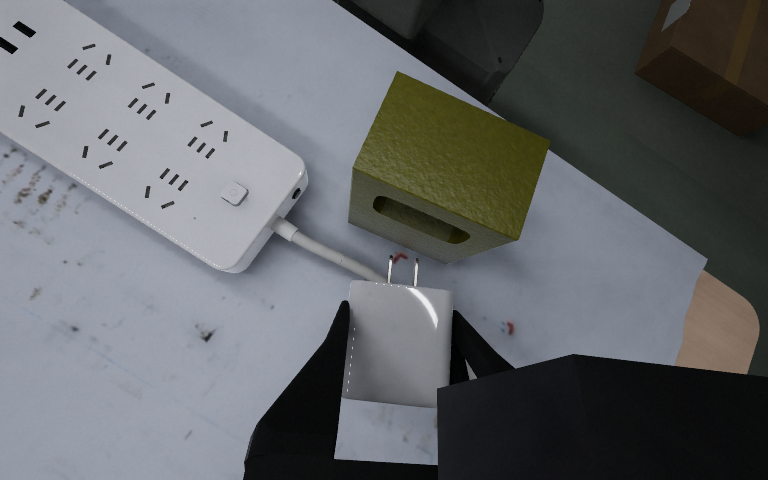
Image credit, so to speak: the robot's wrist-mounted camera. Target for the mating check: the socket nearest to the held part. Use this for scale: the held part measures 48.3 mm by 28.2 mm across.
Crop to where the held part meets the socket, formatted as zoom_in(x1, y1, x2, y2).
zoom_in(260, 110, 590, 440)
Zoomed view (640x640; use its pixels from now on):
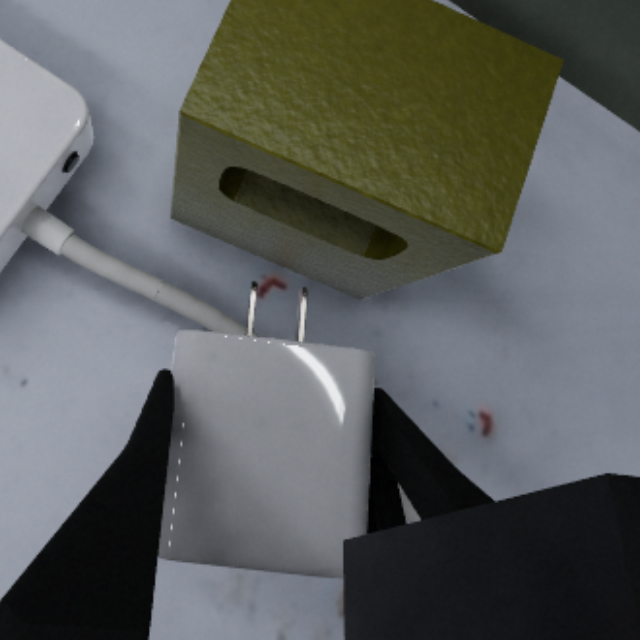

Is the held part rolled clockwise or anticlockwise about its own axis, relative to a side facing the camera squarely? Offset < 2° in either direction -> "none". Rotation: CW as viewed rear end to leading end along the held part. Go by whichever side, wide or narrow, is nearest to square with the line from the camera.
clockwise

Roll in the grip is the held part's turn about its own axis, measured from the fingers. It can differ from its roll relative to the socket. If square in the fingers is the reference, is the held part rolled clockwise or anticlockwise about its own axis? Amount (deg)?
anticlockwise, 7.7°

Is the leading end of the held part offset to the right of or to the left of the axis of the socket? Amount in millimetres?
left, 1 mm

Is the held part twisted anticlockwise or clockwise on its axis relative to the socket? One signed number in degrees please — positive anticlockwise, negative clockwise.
5.8

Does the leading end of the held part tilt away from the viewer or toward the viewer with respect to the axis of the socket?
away

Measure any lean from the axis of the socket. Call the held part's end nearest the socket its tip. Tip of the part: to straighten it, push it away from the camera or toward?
Toward

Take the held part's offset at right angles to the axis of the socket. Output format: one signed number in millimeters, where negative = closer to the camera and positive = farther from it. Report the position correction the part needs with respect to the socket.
4

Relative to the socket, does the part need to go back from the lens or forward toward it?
Back from the lens, 4 mm.

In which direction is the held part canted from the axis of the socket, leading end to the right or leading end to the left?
left

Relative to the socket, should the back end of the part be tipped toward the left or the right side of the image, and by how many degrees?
Toward the left side, 16.0 degrees
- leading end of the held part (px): [278, 285]
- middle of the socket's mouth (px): [309, 216]
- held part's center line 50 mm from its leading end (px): [259, 492]
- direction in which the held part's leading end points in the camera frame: [0.11, -0.95, 0.29]
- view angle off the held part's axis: 75.6°
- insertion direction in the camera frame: [0.38, -0.90, 0.21]
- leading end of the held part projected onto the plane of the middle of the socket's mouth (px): [308, 211]
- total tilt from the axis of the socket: 16.5°
